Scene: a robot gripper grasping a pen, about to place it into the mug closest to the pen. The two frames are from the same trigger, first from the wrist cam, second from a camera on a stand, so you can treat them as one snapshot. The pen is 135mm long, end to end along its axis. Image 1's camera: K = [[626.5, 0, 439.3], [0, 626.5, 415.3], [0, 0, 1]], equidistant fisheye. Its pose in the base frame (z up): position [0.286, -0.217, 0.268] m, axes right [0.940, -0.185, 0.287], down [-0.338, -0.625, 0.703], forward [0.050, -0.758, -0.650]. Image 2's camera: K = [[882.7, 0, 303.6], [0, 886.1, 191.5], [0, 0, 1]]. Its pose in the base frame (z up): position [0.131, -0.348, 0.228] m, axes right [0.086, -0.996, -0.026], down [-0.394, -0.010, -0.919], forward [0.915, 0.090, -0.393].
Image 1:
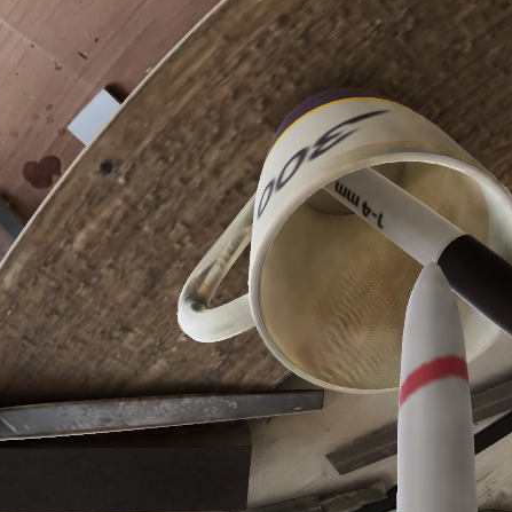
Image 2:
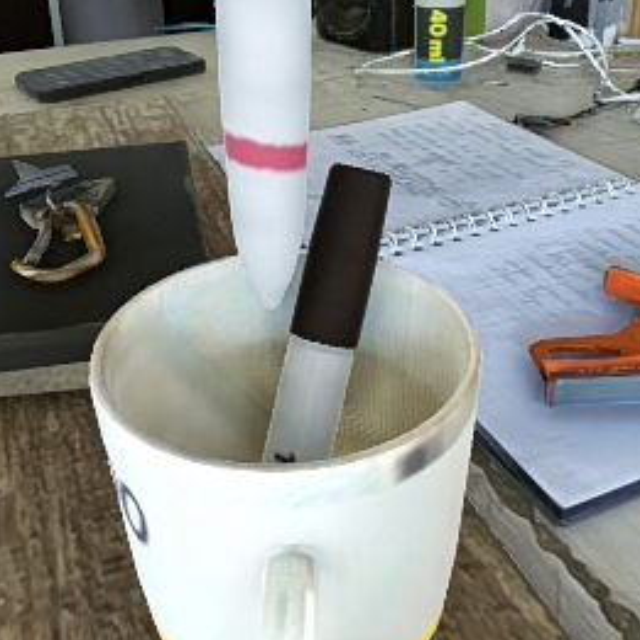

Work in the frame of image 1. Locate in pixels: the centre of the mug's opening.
[395, 286]
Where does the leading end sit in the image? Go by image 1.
[431, 263]
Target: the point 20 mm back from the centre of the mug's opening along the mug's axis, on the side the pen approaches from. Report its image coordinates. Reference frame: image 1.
[412, 327]
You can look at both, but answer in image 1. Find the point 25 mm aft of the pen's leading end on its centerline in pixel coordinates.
[433, 324]
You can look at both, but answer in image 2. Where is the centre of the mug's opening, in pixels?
[284, 342]
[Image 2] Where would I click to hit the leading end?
[270, 308]
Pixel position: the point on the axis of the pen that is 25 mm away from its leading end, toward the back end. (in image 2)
[268, 228]
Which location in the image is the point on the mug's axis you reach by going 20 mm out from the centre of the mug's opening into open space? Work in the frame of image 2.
[281, 261]
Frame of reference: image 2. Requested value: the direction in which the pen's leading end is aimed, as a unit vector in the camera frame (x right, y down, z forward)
[-0.01, 0.77, 0.64]
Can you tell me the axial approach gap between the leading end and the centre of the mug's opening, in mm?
1.4
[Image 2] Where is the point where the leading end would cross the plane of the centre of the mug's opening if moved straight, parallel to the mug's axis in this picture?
[270, 313]
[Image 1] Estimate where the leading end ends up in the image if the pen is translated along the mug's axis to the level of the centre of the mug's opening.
[430, 260]
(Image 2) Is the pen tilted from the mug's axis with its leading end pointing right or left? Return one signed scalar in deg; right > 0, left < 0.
-1
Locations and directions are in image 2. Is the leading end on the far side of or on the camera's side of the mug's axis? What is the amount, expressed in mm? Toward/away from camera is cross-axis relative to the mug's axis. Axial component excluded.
12.4 mm to the far side
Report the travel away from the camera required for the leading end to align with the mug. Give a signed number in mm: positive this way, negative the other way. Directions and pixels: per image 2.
-12.4
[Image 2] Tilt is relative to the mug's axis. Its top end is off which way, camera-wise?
Toward the camera.
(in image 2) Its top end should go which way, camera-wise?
Away from the camera.
